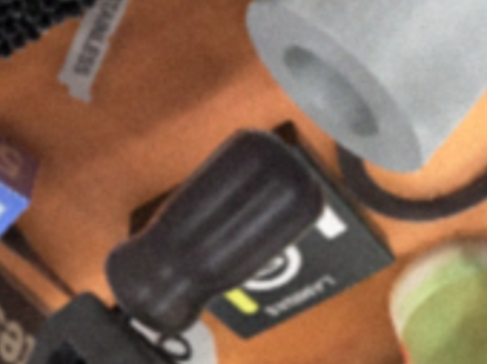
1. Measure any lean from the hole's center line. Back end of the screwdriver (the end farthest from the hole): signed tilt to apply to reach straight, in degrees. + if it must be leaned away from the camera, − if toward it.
-11°
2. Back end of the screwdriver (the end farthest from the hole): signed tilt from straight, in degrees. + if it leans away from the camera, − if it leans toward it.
11°
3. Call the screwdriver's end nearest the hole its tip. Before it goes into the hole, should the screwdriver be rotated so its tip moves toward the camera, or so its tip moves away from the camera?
It should be rotated so its tip moves away from the camera.
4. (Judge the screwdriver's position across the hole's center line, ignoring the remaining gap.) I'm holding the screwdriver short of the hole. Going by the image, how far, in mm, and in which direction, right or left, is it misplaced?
5 mm, right
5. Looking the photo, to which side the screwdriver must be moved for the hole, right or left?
Left
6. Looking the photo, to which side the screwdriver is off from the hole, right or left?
Right
